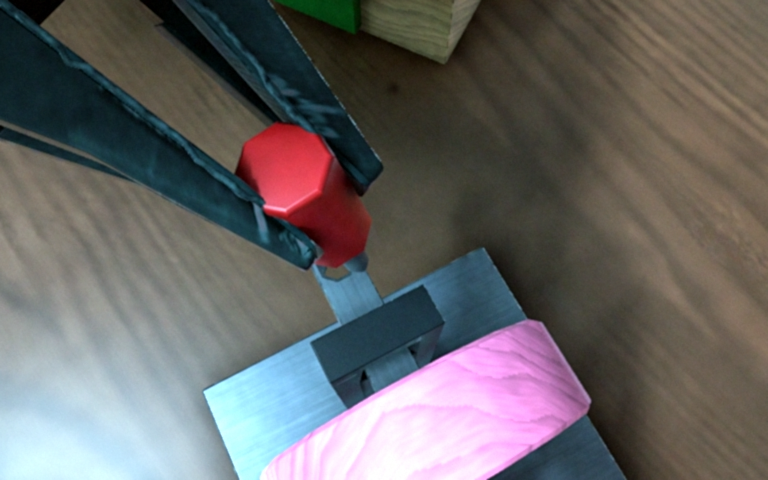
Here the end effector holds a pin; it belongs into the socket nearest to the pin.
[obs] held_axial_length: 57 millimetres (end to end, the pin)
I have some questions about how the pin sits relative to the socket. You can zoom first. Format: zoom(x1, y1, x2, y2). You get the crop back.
zoom(270, 160, 440, 330)
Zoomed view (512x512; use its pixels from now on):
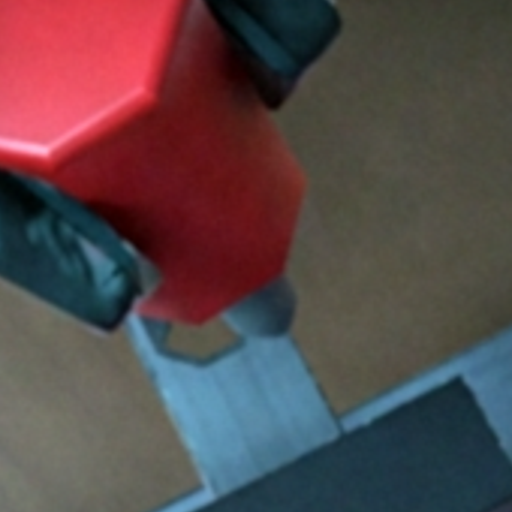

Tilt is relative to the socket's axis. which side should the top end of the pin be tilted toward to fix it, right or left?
right

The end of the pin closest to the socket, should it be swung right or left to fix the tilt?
It should be swung left.

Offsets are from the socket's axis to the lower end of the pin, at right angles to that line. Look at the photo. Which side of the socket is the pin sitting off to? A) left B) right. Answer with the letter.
B

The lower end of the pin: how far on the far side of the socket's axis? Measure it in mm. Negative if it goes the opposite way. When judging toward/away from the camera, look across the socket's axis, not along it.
-3

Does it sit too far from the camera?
No.
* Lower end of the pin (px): (277, 323)
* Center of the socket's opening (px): (198, 309)
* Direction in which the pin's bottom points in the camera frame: [0.18, 0.31, 0.93]
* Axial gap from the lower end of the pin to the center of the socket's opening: 2 mm
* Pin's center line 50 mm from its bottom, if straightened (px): (239, 36)
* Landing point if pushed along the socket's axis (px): (278, 332)
